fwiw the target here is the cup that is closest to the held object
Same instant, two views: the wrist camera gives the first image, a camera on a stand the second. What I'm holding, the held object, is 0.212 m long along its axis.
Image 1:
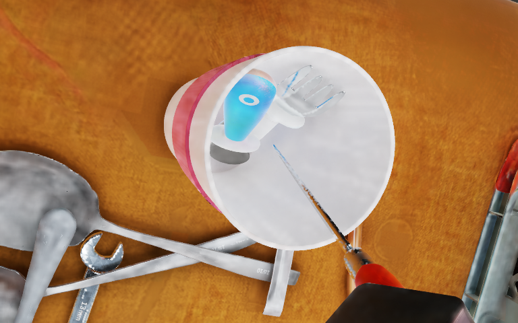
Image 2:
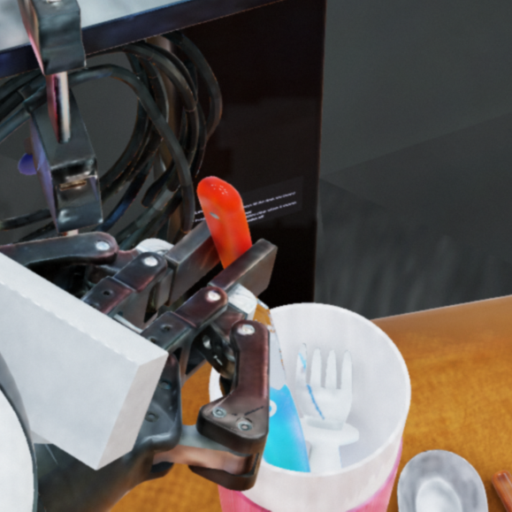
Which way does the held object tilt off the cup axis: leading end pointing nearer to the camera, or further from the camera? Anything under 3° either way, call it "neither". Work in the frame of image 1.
further
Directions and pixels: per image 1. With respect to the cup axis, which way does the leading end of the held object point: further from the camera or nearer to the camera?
further
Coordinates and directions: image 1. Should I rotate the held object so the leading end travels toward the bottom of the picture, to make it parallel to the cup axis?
yes
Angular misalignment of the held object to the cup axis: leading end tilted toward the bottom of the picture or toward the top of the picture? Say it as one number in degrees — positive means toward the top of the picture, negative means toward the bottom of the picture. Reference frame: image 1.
10
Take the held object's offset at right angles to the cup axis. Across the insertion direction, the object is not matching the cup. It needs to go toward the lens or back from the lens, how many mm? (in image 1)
Back from the lens, 16 mm.
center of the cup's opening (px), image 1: (305, 150)
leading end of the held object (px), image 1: (275, 148)
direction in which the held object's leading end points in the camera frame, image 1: [-0.14, -0.25, 0.96]
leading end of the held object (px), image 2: (274, 387)
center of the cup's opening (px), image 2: (310, 387)
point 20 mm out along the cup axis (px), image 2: (311, 364)
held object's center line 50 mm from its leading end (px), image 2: (262, 347)
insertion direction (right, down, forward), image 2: [-0.01, 0.59, 0.81]
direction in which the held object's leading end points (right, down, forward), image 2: [0.10, 0.42, 0.90]
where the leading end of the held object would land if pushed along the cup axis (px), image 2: (274, 397)
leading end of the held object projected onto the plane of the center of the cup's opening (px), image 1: (269, 147)
